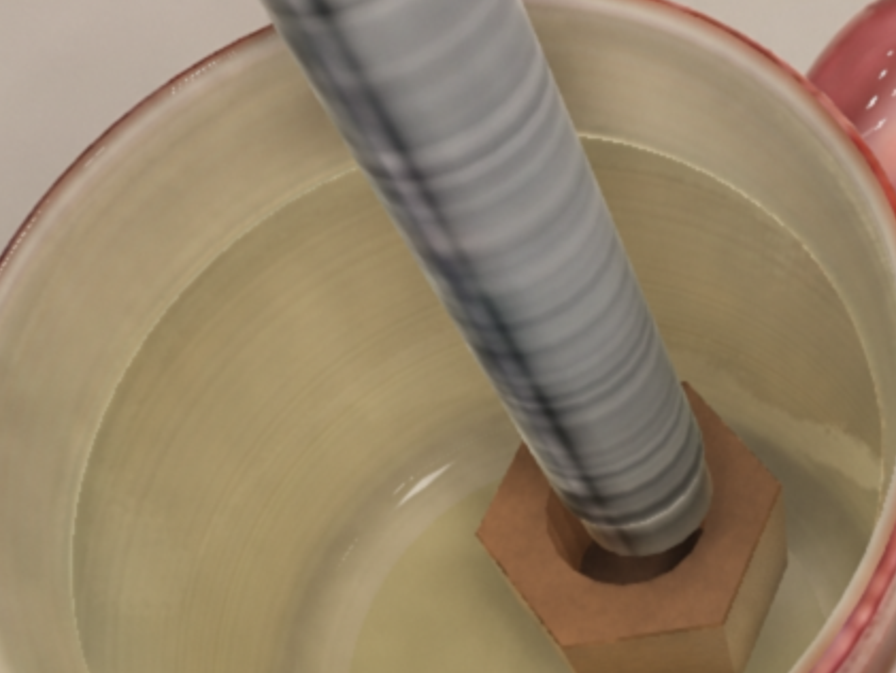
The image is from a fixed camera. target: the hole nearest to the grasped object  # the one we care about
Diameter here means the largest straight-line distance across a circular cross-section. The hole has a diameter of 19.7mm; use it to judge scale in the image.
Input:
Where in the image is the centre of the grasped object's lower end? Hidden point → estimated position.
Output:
[651, 506]
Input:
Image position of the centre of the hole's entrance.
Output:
[626, 508]
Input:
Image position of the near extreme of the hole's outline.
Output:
[649, 581]
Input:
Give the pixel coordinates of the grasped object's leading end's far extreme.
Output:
[636, 458]
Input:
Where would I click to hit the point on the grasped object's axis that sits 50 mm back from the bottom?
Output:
[494, 198]
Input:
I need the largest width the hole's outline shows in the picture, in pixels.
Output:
164 px
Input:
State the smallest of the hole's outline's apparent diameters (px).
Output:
147 px
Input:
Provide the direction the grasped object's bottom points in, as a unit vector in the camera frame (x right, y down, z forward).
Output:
[0.31, 0.56, 0.77]
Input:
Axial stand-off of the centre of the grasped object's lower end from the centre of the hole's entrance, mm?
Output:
2 mm
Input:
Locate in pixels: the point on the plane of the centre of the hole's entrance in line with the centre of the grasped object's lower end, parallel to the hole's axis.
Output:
[653, 513]
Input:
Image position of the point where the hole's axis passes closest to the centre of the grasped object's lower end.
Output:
[623, 501]
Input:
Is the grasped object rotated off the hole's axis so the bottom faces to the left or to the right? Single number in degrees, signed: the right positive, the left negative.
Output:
5.9
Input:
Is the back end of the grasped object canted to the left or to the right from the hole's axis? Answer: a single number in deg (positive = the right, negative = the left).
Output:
-5.9
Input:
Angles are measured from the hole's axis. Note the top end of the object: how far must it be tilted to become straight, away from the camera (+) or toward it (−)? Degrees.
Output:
-12.0°
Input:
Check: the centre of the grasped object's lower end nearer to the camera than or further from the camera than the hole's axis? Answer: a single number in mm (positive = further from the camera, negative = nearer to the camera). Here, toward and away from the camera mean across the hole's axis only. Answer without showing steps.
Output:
-2
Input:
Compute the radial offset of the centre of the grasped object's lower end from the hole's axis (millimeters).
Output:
3 mm
